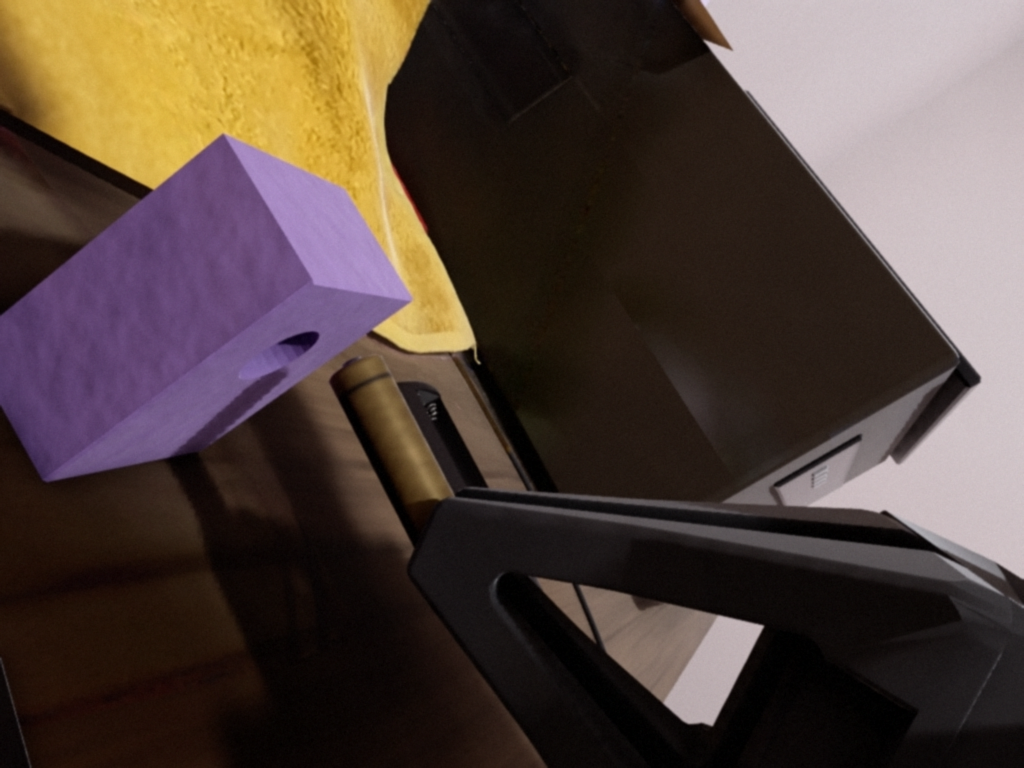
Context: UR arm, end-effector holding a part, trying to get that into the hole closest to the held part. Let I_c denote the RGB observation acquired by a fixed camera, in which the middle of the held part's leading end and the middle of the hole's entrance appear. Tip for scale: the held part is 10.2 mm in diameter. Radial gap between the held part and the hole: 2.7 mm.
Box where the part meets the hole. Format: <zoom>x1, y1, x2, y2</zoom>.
<zoom>190, 200, 520, 530</zoom>
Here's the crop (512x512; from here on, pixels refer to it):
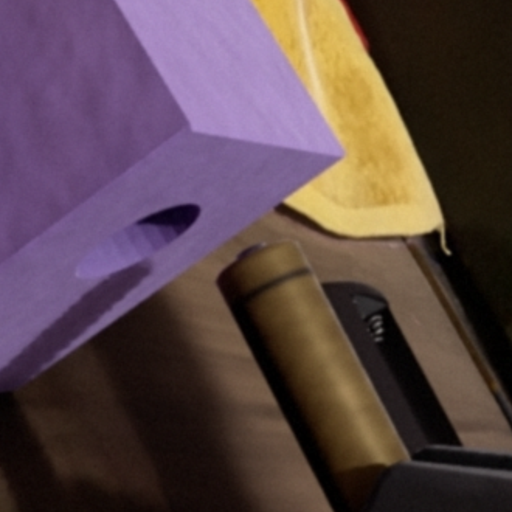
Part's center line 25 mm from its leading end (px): (351, 445)
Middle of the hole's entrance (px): (139, 241)
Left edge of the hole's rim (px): (77, 276)
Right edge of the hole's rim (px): (200, 207)
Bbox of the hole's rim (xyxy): [75, 203, 200, 278]

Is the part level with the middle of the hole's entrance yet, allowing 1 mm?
No
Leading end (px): (250, 250)

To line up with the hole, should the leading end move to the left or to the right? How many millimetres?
Left, 10.1 mm
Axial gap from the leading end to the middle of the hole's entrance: 7.6 mm

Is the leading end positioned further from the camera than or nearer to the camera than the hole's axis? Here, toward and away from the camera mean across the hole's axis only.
Nearer
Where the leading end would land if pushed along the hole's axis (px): (216, 194)

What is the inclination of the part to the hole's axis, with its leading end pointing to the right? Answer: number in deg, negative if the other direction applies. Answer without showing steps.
+3.8

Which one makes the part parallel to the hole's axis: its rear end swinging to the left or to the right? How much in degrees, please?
Right, 3.8°
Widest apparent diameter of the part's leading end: 89 px
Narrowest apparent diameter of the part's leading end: 18 px
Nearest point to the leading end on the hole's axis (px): (173, 297)
